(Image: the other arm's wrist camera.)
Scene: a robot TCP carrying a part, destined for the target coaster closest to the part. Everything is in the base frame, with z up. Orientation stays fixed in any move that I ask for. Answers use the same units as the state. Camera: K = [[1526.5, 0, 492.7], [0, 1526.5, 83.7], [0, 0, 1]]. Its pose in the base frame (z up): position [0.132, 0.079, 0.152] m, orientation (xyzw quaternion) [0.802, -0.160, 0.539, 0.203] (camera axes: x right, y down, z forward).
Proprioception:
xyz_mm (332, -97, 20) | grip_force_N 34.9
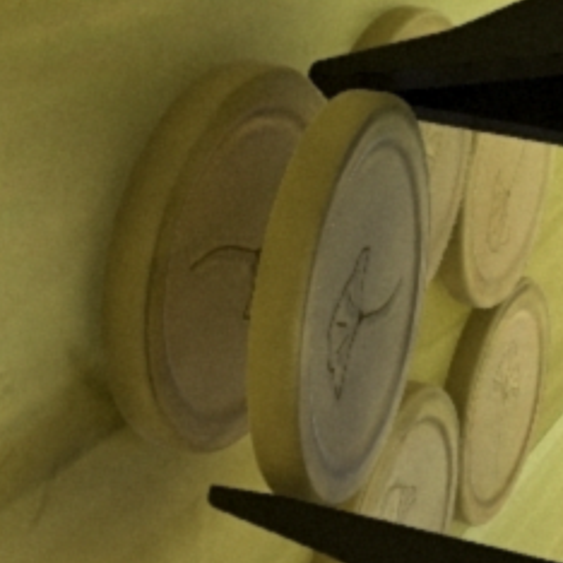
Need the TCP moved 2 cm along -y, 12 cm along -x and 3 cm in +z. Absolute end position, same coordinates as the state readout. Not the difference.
(212, -117, 50)
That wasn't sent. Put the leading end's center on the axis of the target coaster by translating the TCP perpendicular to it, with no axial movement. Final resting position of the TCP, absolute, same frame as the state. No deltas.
(338, -98, 20)
